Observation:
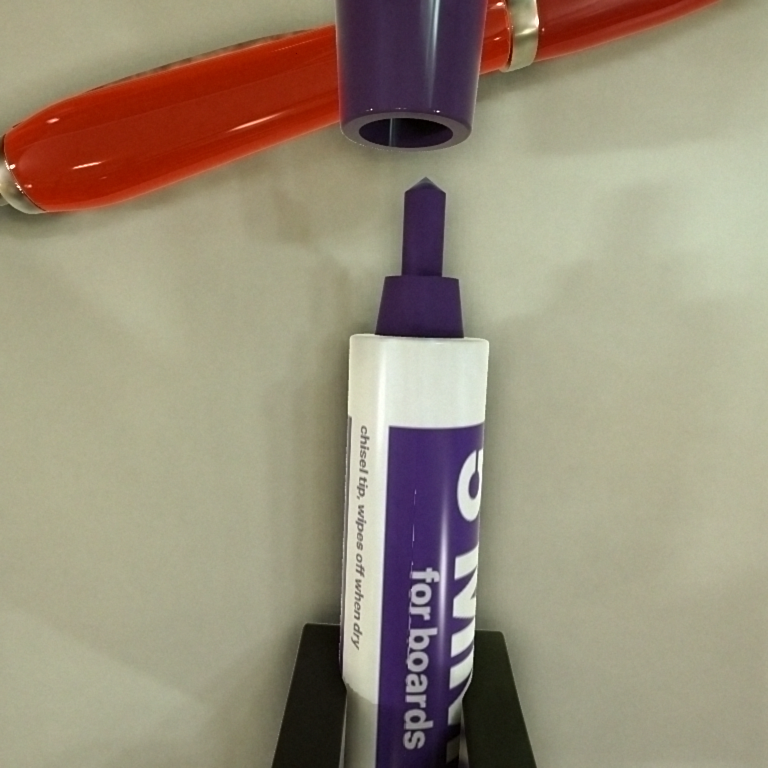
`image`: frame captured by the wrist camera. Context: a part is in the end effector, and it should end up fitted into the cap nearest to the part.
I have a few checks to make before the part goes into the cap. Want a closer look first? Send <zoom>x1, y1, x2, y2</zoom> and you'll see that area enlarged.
<zoom>240, 0, 610, 370</zoom>
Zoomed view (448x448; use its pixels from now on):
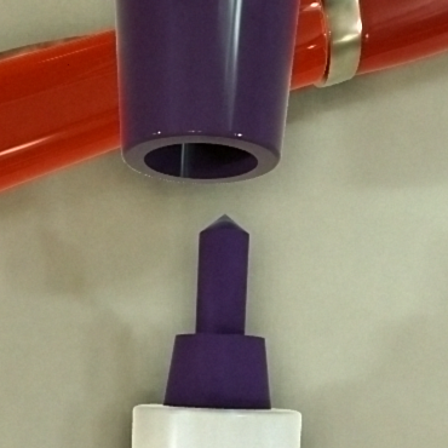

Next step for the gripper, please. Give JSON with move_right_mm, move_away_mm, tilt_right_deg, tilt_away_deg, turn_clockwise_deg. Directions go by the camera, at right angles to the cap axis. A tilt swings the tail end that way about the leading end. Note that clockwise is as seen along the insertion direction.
{"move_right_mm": -2.6, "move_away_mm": 0.4, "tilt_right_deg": 0, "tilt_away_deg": 0, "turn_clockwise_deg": 0}

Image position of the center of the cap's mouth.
(200, 162)

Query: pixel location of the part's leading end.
(225, 213)

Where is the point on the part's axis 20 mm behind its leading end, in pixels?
(216, 417)

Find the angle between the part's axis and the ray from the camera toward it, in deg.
76.4°

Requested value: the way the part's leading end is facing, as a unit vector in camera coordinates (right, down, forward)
[0.04, -0.99, -0.11]

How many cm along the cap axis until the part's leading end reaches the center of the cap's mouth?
0.5 cm

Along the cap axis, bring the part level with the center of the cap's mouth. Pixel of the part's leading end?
(227, 161)

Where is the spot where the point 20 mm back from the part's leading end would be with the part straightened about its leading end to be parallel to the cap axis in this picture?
(216, 417)
